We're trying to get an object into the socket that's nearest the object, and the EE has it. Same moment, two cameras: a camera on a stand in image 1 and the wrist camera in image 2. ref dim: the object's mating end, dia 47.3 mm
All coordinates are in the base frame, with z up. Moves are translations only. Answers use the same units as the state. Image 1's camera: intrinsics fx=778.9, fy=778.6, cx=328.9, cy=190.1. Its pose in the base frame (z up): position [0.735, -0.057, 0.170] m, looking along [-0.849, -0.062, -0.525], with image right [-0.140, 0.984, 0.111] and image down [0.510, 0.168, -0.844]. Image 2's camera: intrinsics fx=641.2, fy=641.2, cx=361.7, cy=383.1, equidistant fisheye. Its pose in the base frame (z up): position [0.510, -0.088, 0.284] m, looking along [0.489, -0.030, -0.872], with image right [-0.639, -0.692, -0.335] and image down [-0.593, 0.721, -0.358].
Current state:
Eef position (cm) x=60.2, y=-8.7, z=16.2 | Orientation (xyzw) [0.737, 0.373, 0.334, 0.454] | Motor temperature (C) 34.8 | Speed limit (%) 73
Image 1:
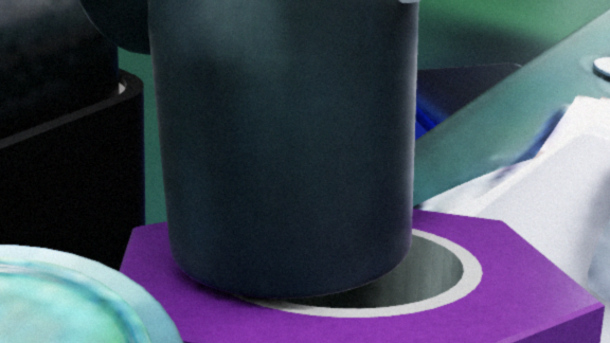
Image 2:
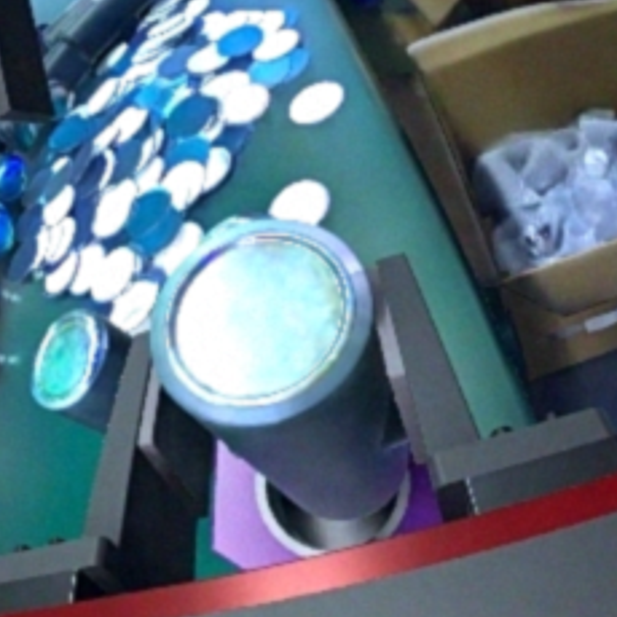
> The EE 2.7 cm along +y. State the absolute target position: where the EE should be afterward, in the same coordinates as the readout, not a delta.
x=60.2, y=-6.0, z=16.2

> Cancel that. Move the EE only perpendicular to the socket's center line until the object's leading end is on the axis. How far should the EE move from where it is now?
x=-0.4, y=1.0, z=0.0

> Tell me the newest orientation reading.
[0.737, 0.373, 0.334, 0.454]
